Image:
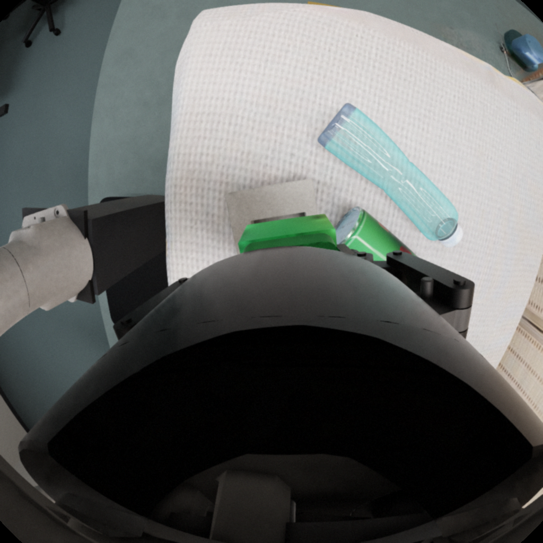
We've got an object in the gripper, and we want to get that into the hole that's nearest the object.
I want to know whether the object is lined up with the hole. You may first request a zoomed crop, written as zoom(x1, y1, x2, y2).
zoom(220, 160, 370, 310)
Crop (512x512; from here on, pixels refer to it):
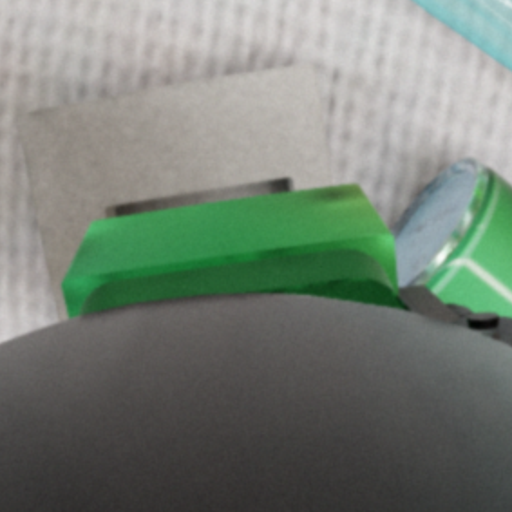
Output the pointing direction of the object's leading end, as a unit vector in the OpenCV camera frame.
[0.04, -0.44, 0.90]
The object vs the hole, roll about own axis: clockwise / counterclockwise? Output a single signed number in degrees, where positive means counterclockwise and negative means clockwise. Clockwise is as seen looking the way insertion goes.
-1
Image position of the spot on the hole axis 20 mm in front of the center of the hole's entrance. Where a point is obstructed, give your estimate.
(213, 297)
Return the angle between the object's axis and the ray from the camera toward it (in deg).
23
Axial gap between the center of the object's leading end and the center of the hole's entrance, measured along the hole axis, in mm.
Can't tell exactly when looking along the axis: probably 77 to 108 mm. A side view would help.
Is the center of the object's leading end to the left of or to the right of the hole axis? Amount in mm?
7.2 mm right
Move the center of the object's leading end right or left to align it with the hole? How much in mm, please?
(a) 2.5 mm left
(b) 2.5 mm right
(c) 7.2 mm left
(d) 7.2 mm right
c
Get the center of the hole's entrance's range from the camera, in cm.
29.4 cm
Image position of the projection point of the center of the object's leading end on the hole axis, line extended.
(211, 368)
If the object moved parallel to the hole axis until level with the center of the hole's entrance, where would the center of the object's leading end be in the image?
(235, 252)
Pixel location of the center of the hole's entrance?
(213, 282)
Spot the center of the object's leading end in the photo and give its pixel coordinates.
(242, 326)
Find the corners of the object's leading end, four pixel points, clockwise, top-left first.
(89, 221), (359, 182), (379, 422), (138, 453)
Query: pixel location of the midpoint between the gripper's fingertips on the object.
(243, 358)
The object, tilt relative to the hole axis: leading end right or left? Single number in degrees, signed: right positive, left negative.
0
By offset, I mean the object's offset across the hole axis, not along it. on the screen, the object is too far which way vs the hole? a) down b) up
b
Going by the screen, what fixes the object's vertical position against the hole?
Bring it lower
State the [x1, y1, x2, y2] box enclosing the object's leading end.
[89, 182, 379, 453]
